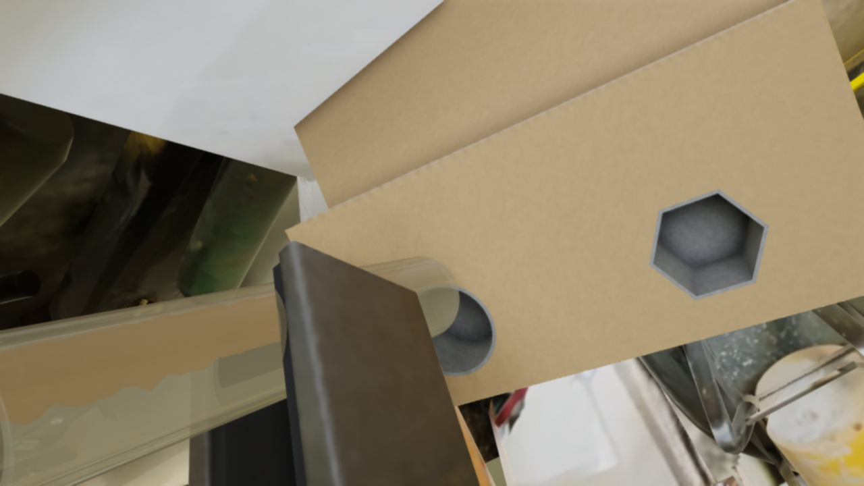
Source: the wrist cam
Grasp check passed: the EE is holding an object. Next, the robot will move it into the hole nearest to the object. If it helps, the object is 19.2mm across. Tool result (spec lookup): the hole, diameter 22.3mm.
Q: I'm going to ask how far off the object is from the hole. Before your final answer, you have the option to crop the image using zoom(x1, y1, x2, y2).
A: zoom(230, 96, 620, 486)
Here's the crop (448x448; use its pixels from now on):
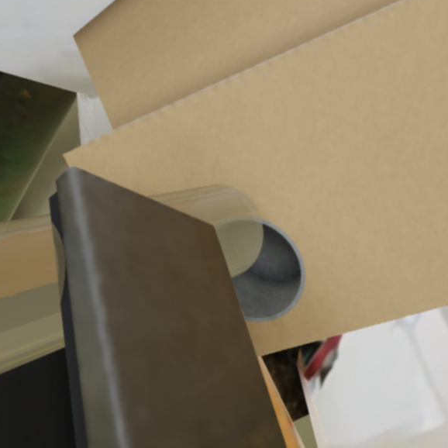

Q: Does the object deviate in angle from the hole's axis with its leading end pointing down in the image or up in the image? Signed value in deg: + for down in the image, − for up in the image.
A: 11

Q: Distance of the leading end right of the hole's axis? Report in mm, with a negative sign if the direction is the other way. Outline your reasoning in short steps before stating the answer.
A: Leading end at (221, 230), hole at (249, 269)
Gap along the axis ≈ 3.7 mm
Pushed straight in, it lands at (227, 224)
Its miss has a component of 22.5 px left
Scale that way ≈ 4.55 px/mm
Offset = 22.5 / 4.55 = 4.9 mm
Answer: -4.9

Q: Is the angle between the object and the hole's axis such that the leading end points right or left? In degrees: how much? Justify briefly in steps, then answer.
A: Leading end at (221, 230)
50 mm back along its center line: (58, 278)
If it were straight, that would be at (106, 351)
The difference has a component of 50.3 px left
At about 6.15 px/mm, that's 50.3 / 6.15 = 8.2 mm
Its tail end leans asin(8.2 / 50) = 9° that way, so its leading end points right
Answer: 9° right

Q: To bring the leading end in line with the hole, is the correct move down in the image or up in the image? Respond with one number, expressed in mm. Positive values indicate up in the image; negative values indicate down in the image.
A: -9.6

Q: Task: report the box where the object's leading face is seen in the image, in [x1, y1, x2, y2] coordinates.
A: [181, 184, 263, 277]

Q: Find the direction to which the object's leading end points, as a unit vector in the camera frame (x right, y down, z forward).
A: [0.47, -0.07, 0.88]

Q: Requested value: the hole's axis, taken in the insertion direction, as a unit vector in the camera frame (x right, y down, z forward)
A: [0.32, -0.28, 0.90]

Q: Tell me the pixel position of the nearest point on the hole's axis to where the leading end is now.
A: (244, 277)
